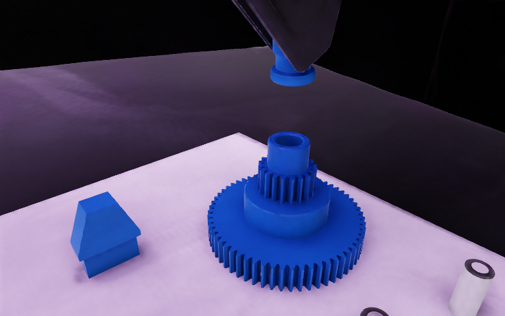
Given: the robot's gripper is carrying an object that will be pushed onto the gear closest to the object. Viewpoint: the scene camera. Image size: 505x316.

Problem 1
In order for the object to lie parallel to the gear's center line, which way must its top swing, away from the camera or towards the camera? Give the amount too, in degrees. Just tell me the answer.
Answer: 6° away
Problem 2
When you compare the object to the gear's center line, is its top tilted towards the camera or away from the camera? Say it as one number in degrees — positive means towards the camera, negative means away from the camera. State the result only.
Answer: 6
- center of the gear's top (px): (289, 139)
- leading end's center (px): (292, 78)
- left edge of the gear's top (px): (267, 138)
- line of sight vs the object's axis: 69°
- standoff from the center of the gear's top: 22 mm
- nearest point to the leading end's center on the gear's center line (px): (292, 78)
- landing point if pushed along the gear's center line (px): (288, 139)
